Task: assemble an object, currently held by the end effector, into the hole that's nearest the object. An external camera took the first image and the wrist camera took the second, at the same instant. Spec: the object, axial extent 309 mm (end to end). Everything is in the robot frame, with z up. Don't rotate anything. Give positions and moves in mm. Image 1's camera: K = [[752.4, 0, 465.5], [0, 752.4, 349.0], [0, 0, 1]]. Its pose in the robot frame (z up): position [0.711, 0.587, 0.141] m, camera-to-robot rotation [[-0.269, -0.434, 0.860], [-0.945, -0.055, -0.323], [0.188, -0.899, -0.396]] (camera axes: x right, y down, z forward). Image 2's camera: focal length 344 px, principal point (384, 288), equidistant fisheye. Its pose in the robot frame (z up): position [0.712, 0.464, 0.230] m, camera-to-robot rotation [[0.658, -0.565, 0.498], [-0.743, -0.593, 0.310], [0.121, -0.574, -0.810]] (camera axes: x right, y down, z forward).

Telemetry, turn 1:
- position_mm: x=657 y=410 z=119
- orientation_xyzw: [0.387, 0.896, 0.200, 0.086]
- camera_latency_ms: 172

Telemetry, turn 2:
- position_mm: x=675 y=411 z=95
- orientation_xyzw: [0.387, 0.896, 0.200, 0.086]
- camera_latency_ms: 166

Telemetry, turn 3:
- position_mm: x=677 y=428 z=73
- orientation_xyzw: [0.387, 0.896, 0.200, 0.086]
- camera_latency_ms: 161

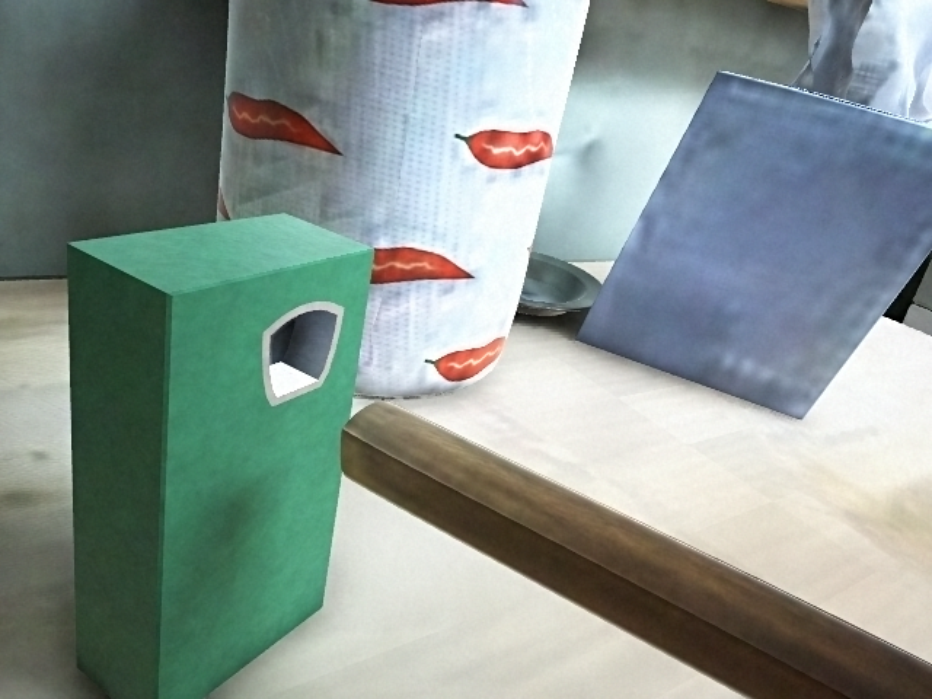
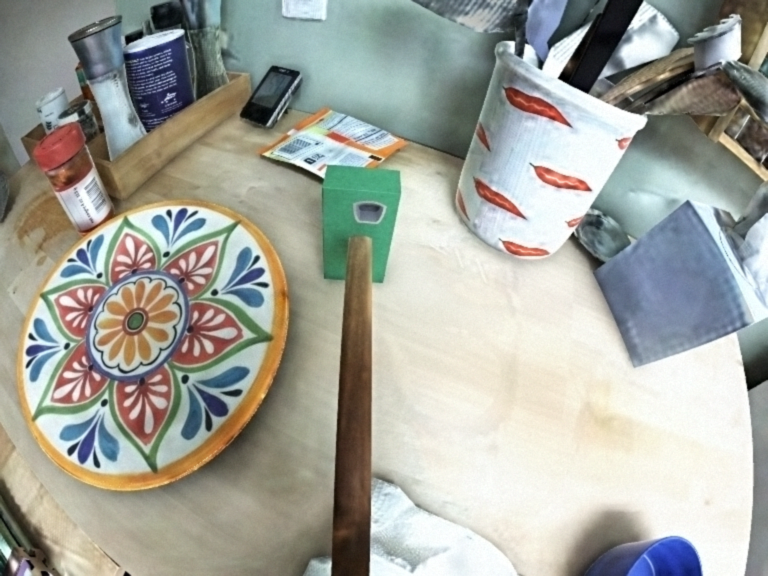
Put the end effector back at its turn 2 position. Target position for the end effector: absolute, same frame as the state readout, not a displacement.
x=675 y=411 z=95
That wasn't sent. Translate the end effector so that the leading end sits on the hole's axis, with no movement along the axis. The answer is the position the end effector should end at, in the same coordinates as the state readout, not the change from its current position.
x=680 y=425 z=81
